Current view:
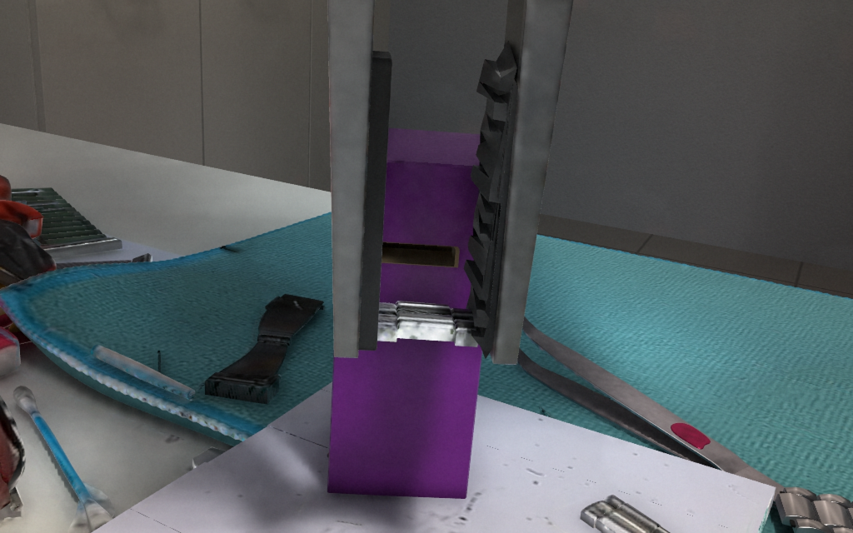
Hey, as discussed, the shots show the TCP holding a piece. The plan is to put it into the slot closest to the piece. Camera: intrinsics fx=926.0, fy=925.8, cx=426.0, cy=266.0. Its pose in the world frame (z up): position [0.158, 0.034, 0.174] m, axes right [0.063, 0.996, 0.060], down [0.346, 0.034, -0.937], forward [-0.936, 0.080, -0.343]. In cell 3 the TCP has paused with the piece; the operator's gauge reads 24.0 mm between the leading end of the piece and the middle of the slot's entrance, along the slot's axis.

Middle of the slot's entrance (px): [409, 254]
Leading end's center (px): [421, 308]
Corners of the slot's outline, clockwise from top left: [365, 241], [456, 247], [454, 266], [363, 260]
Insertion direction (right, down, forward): [-0.03, -0.34, 0.94]
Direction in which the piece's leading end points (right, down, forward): [-0.05, -0.25, 0.97]
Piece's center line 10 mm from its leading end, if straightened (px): [423, 330]
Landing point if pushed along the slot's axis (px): [419, 263]
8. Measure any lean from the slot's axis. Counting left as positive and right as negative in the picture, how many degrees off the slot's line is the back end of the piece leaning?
-2°
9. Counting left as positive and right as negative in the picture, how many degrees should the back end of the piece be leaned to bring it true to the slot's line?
2°
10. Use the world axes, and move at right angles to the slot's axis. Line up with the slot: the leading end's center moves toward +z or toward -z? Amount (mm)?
+z, 1.9 mm
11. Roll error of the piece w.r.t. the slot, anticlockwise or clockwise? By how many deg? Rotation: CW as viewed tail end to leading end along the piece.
Clockwise, 1°
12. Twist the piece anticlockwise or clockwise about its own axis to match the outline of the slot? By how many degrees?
Anticlockwise, 1°
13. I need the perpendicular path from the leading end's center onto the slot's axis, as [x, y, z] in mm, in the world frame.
[-0.1, -2.0, 1.9]
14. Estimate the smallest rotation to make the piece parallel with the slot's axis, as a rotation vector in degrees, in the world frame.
[0, 6, -1]
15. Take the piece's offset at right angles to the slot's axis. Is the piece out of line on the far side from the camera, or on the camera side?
On the far side from the camera, 2.1 mm.
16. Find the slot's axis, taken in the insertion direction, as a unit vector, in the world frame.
[-1.00, 0.04, 0.00]
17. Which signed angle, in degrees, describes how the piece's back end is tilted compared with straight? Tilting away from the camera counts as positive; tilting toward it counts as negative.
-6°
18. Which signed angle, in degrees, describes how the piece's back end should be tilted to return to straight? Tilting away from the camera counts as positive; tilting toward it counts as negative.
+6°
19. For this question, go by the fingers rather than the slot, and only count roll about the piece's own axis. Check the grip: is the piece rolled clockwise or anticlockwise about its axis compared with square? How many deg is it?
Clockwise, 1°
